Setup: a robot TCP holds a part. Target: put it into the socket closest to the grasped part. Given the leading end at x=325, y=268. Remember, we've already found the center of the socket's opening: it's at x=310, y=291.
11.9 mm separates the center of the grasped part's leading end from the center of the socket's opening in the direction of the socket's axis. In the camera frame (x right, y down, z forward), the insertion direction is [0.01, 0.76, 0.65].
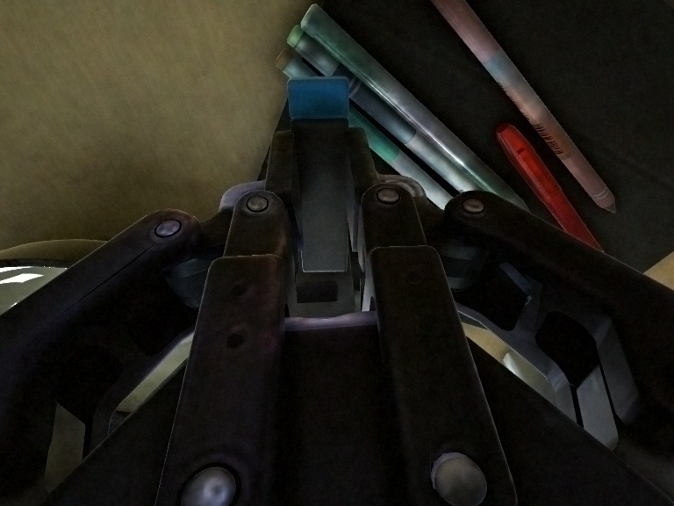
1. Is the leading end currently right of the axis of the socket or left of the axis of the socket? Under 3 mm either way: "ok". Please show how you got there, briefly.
Leading end at x=325, y=268, socket at x=310, y=291
Gap along the axis ≈ 11.9 mm
Pushed straight in, it lands at x=325, y=288
Its miss has a component of 15.4 px right
Scale that way ≈ 2.32 px/mm
Offset = 15.4 / 2.32 = 6.6 mm
Answer: Right

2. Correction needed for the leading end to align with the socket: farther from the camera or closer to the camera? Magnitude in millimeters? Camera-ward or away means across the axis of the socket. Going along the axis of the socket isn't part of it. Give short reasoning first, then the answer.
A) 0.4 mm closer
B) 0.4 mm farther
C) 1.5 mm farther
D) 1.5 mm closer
Leading end at x=325, y=268, socket at x=310, y=291
Gap along the axis ≈ 11.9 mm
Pushed straight in, it lands at x=325, y=288
Its miss has a component of 2.6 px farther from the camera
Scale that way ≈ 1.69 px/mm
Offset = 2.6 / 1.69 = 1.5 mm
Answer: D

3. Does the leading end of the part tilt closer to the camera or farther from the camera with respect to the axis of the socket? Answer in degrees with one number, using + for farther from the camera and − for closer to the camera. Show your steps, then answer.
If it were straight, the part would be seen about 47° from end-on
It's seen about 51° from end-on
Its back end leans 51 - 47 = 4° farther from the camera, so its leading end points closer to the camera
Answer: -4
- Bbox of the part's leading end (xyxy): [302, 262, 347, 273]
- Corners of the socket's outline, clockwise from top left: x=284, y=282, x=337, y=280, x=338, y=301, x=282, y=303
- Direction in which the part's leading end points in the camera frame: [0.01, 0.81, 0.59]
